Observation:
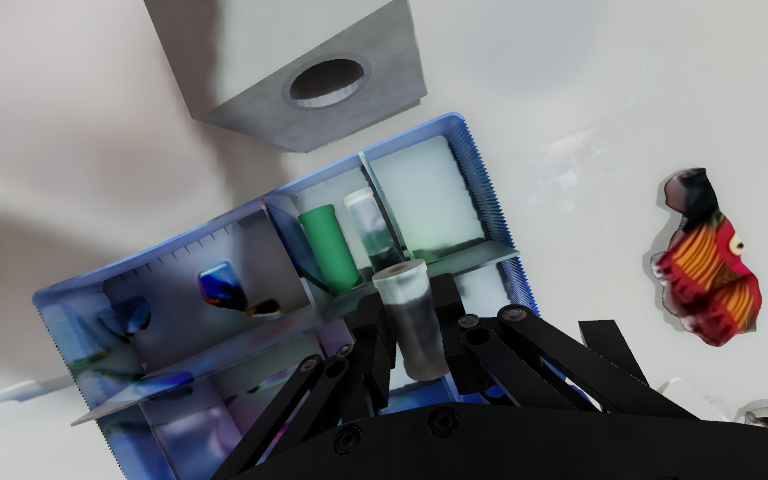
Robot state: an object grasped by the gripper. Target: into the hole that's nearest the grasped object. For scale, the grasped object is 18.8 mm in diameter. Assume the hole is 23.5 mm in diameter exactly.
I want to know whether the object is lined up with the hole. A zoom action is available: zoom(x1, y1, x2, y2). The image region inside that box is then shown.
zoom(140, 0, 580, 440)
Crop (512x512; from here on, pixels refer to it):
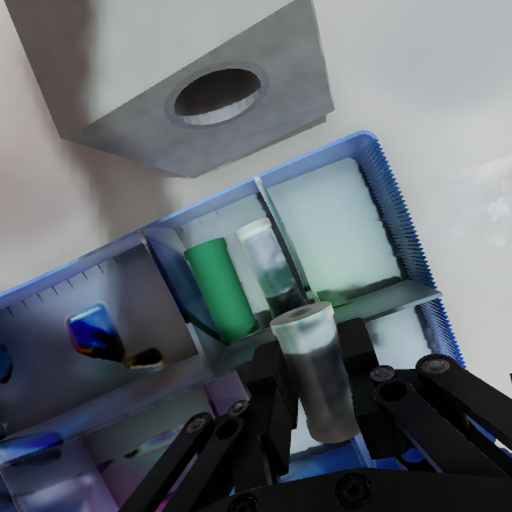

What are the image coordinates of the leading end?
(299,312)

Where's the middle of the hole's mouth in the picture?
(218,100)

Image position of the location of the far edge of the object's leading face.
(297,307)

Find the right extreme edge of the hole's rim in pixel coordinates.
(261,84)

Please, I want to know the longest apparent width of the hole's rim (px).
91

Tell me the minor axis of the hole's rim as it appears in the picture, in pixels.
50

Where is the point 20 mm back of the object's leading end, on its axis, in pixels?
(322,375)

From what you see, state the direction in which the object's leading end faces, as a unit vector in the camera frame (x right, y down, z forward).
[-0.34, -0.94, -0.07]

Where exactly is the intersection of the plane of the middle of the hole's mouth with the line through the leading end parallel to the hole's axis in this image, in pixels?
(224,109)

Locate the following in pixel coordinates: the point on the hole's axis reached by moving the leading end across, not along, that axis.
(299,317)

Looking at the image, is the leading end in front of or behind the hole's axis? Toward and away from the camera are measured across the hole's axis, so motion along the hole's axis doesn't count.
Behind

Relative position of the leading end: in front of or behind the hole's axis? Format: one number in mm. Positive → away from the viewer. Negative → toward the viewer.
+6
